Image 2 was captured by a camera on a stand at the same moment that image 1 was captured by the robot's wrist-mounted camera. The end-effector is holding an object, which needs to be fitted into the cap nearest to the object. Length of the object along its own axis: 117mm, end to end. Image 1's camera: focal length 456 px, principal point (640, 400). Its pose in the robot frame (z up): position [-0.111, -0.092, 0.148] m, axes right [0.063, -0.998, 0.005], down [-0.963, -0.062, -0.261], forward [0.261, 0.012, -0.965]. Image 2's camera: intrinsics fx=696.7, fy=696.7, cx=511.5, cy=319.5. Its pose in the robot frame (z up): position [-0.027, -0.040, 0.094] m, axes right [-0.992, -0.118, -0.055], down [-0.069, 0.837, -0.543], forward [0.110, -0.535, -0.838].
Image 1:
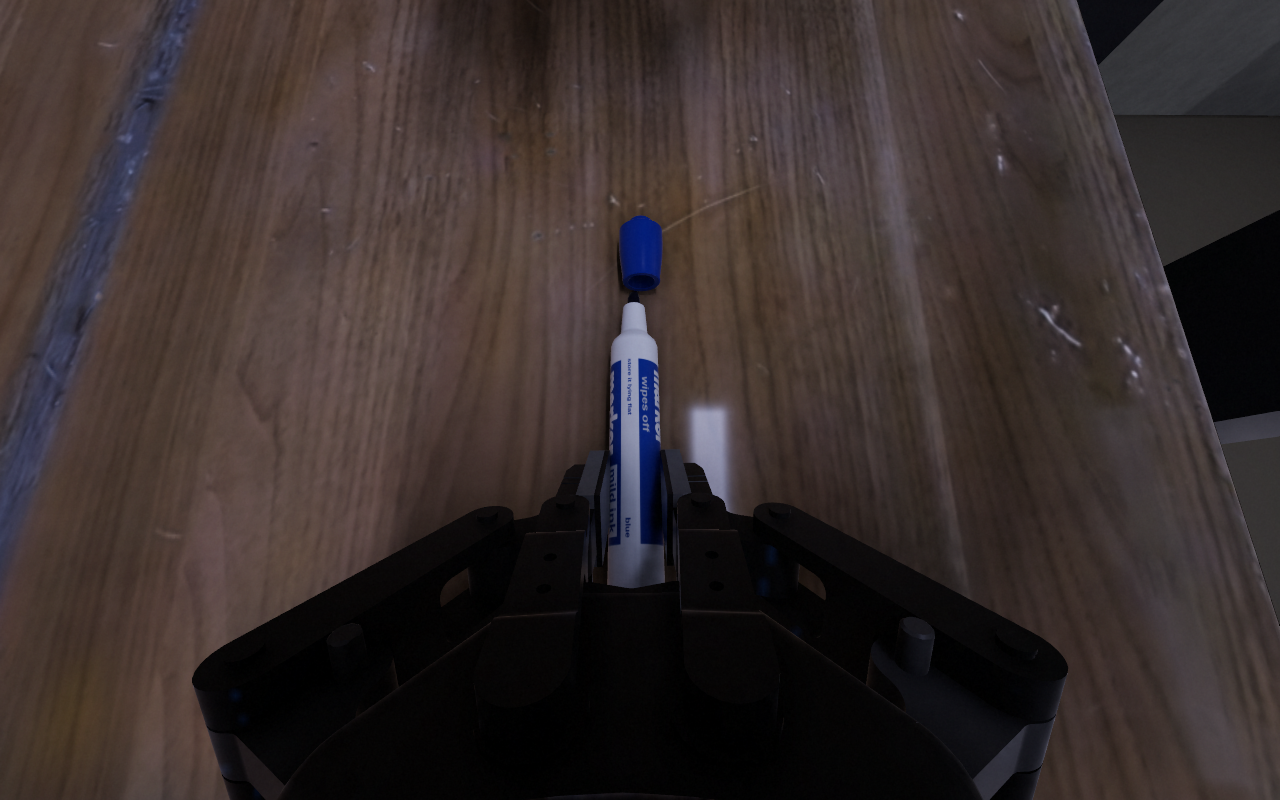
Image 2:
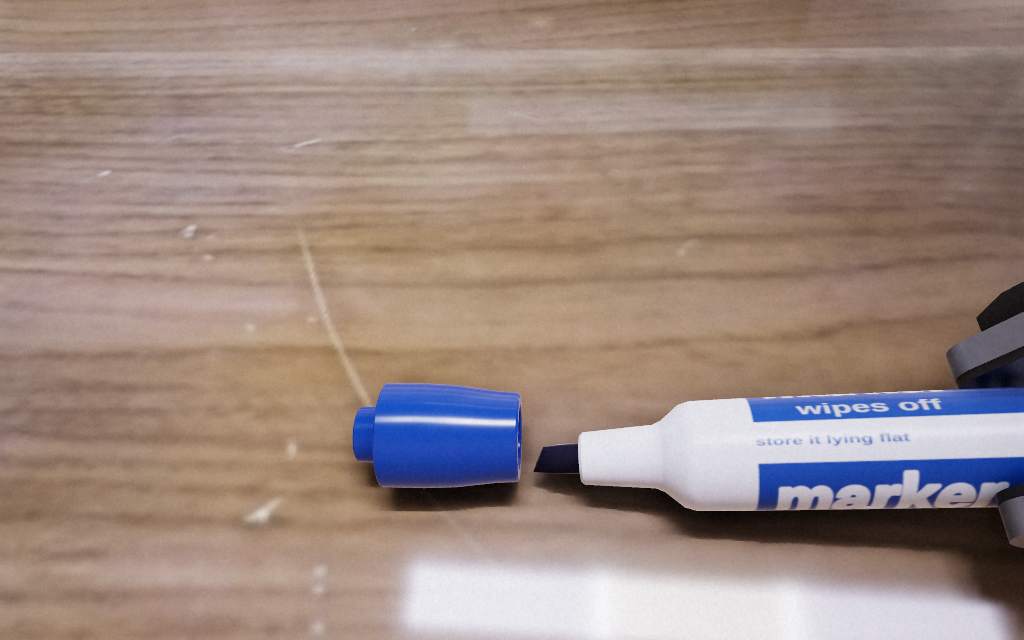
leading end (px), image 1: (632, 291)
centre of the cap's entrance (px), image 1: (641, 282)
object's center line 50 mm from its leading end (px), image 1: (633, 403)
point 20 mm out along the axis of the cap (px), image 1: (642, 327)
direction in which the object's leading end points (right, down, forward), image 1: [-0.01, -0.92, 0.38]
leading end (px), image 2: (531, 464)
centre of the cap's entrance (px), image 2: (519, 436)
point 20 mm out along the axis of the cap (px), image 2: (636, 438)
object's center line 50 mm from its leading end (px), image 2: (837, 456)
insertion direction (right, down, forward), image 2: [-1.00, -0.01, 0.07]
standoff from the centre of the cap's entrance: 2.1 mm
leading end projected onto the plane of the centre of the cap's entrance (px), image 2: (519, 464)
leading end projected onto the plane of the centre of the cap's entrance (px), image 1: (632, 286)
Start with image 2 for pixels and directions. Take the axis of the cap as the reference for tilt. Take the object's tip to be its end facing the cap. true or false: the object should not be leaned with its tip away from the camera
true
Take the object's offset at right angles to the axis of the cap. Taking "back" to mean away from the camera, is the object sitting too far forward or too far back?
too far back
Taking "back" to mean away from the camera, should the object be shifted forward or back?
forward
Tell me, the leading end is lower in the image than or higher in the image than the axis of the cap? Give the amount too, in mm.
lower, 4.7 mm
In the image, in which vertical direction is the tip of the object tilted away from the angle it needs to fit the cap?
Down
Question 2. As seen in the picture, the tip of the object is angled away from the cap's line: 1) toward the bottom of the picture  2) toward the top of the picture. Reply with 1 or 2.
1
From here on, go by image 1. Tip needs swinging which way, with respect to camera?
Toward the camera.
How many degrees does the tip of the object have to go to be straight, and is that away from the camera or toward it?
7°, toward the camera
